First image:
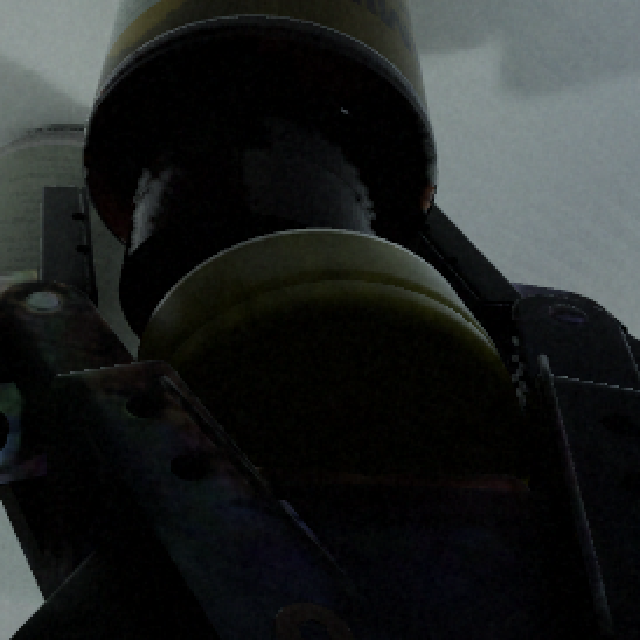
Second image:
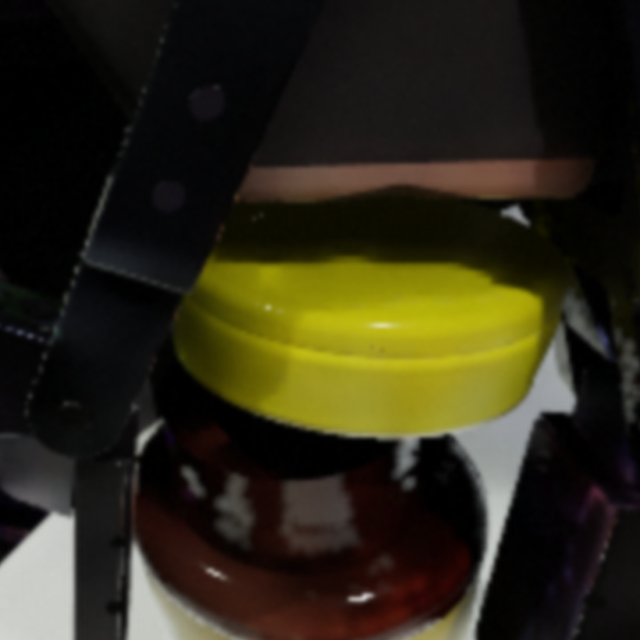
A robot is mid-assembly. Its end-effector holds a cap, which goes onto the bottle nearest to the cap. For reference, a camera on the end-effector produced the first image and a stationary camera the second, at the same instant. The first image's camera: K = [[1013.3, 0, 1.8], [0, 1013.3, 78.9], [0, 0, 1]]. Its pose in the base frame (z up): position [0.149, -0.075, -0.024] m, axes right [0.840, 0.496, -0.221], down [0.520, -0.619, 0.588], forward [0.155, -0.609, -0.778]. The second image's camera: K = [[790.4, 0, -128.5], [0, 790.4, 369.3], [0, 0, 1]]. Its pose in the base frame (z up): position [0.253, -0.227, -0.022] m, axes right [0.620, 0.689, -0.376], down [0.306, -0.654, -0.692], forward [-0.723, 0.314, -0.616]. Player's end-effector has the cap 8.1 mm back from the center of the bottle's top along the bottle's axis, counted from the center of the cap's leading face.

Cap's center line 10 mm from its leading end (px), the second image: (351, 274)
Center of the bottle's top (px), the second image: (281, 387)
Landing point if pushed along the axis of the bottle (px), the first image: (301, 318)
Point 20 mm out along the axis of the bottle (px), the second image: (271, 277)
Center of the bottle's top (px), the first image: (246, 306)
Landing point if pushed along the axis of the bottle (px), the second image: (338, 387)
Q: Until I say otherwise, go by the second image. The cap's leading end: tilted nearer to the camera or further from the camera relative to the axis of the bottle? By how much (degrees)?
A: Nearer, 14°
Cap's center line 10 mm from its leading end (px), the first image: (323, 430)
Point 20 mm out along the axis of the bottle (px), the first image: (240, 444)
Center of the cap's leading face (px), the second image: (337, 344)
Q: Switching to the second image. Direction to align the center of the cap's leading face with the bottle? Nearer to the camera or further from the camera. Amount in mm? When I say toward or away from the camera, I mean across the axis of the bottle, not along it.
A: Further, 0.3 mm
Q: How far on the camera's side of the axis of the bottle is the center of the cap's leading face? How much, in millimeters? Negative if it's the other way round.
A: 0.3
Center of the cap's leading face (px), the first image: (302, 371)
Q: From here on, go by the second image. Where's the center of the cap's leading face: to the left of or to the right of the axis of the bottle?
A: Right
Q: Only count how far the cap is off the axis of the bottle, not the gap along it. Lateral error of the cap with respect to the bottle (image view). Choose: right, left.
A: Right
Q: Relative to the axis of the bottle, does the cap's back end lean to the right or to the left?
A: Right
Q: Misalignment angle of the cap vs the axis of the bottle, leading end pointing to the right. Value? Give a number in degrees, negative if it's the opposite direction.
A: -10
